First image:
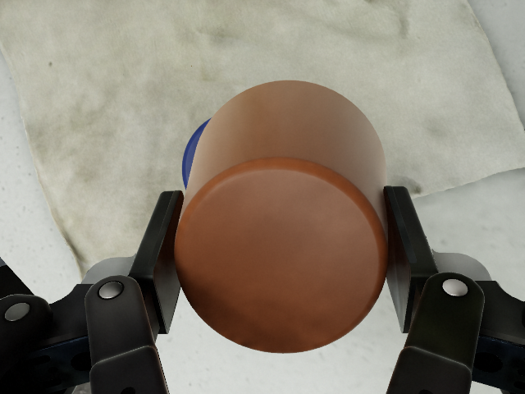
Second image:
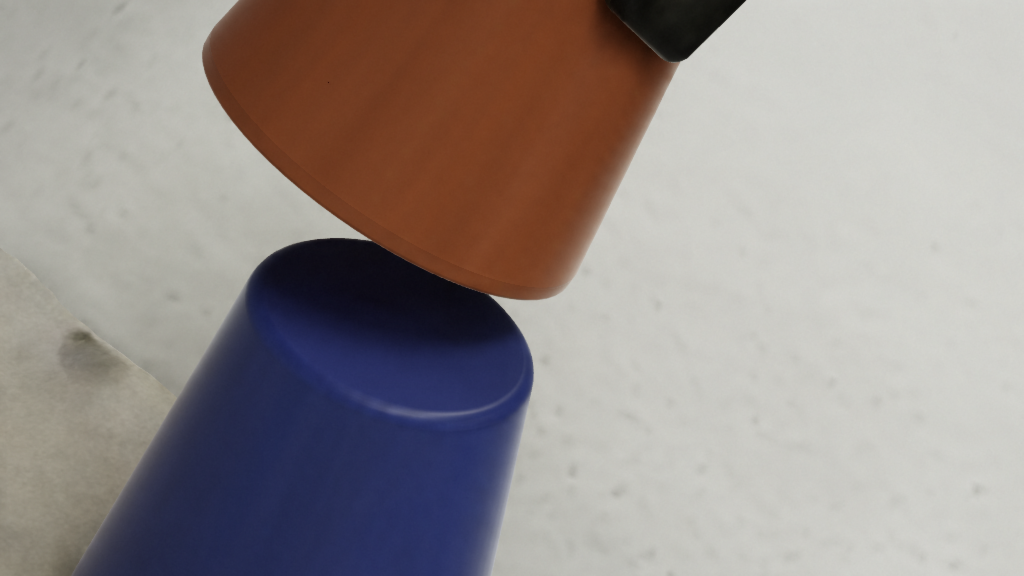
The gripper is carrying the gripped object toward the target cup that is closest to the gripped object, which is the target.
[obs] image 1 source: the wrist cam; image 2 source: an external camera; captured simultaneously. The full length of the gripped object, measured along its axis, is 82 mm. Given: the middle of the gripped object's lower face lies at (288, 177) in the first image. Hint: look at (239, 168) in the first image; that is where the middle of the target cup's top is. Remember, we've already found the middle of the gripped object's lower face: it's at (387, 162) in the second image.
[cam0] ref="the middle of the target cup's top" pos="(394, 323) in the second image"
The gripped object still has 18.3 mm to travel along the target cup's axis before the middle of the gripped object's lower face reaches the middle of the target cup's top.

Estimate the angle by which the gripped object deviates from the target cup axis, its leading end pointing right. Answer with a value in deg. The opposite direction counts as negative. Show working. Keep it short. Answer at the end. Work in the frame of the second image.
Leading end at (387, 162)
30 mm back along its center line: (478, 29)
If it were straight, that would be at (440, 24)
The difference has a component of 37.7 px right
At about 5.72 px/mm, that's 37.7 / 5.72 = 6.6 mm
Its tail end leans asin(6.6 / 30) = 13° that way, so its leading end points left
=> -13
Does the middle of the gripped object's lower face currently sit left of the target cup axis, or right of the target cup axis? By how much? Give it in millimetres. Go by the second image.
left, 11.4 mm
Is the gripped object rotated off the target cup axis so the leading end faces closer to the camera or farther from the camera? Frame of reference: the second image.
closer
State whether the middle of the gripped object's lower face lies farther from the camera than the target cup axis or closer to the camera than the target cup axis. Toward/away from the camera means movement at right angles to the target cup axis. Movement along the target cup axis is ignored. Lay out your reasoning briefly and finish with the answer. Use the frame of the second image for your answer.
Leading end at (387, 162), target cup at (394, 323)
Gap along the axis ≈ 18.3 mm
Pushed straight on, it lands at (356, 244)
Its miss has a component of 59.9 px farther from the camera
Scale that way ≈ 2.99 px/mm
Offset = 59.9 / 2.99 = 20.0 mm
=> farther
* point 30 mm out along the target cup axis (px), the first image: (229, 164)
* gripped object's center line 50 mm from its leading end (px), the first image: (283, 220)
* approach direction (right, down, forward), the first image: [0.08, -0.01, 1.00]
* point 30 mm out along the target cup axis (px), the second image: (447, 186)
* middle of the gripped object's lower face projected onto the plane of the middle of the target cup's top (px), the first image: (289, 178)
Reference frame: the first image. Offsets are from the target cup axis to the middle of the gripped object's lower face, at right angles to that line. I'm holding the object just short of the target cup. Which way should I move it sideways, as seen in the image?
Left.
